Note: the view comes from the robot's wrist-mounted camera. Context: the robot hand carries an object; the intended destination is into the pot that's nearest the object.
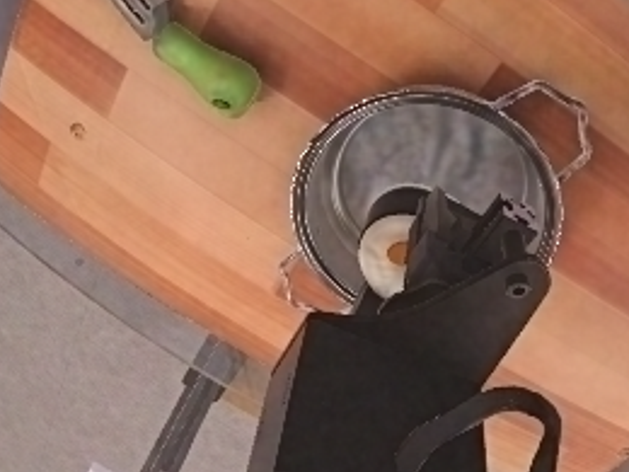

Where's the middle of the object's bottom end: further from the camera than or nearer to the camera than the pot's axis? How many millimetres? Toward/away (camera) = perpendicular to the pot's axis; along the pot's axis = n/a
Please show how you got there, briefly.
Leading end at [421, 226], pot at [423, 222]
Gap along the axis ≈ 2.4 mm
Pushed straight in, it lands at [421, 223]
Its miss has a component of 0.4 px further from the camera
Scale that way ≈ 2.43 px/mm
Offset = 0.4 / 2.43 = 0.2 mm
Answer: further, 0.2 mm
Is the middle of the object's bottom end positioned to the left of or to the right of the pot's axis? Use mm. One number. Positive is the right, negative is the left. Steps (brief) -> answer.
Leading end at [421, 226], pot at [423, 222]
Gap along the axis ≈ 2.4 mm
Pushed straight in, it lands at [421, 223]
Its miss has a component of 1.9 px to the left
Scale that way ≈ 2.81 px/mm
Offset = 1.9 / 2.81 = 0.7 mm
Answer: -0.7
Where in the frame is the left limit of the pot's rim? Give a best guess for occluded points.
[292, 199]
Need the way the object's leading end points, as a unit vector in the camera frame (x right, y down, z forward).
[0.07, -0.39, 0.92]
